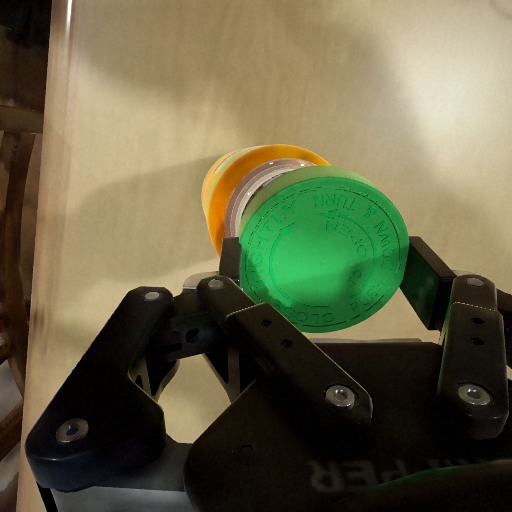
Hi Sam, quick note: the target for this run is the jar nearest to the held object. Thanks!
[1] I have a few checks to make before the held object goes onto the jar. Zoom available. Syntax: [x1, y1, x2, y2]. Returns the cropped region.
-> [190, 140, 480, 430]
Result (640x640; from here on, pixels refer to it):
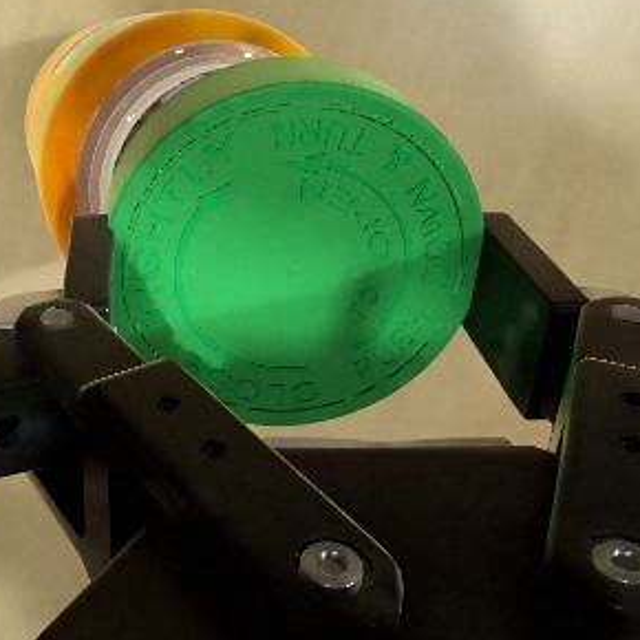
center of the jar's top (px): x=239, y=201
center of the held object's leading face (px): x=277, y=230
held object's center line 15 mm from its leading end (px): x=290, y=262
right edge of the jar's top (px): x=366, y=197
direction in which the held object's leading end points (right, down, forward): [-0.02, -0.42, 0.91]
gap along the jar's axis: 30 mm
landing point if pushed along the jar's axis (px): x=239, y=202
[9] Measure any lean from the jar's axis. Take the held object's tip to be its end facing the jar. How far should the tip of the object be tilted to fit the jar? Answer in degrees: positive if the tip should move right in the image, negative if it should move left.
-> -7°
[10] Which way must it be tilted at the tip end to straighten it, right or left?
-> left
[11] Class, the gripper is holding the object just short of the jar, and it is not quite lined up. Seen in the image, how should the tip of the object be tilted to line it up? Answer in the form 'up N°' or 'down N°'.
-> down 10°
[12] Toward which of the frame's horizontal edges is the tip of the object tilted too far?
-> Toward the top edge
